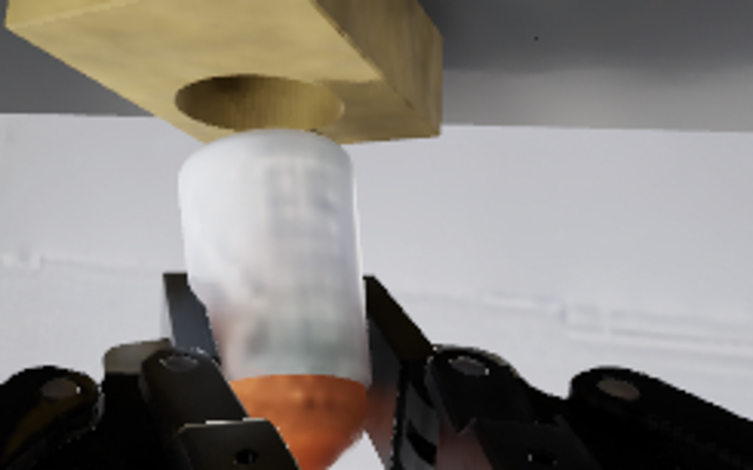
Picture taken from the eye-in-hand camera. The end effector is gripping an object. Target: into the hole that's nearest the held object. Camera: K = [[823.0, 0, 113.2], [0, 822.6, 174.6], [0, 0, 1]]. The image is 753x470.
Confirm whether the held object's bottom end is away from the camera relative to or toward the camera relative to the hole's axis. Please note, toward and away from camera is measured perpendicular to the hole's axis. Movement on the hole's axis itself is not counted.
Toward
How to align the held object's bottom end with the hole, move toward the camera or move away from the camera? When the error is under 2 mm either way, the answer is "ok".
Away
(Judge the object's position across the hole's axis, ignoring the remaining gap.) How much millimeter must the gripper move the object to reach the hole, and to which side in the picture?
2 mm to the left
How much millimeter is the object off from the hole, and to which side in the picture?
2 mm to the right
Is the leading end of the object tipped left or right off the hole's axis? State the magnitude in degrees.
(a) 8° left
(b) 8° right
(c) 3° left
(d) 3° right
a
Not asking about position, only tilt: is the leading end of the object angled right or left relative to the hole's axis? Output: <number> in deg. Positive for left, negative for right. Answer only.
8
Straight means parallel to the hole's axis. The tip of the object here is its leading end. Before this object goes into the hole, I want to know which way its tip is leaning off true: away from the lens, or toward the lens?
Away from the lens
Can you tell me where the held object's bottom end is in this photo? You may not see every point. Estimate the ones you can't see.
(263, 166)
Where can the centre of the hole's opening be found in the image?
(257, 106)
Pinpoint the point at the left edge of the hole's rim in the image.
(173, 101)
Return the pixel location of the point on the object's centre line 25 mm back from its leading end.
(274, 282)
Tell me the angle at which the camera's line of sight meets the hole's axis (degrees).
70
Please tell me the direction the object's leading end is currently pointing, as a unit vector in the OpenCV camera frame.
[0.00, -0.89, 0.46]
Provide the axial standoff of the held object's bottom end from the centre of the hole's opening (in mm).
15
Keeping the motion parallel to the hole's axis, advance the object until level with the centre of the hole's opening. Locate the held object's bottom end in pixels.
(268, 96)
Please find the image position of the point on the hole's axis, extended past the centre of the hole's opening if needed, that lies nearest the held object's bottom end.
(252, 174)
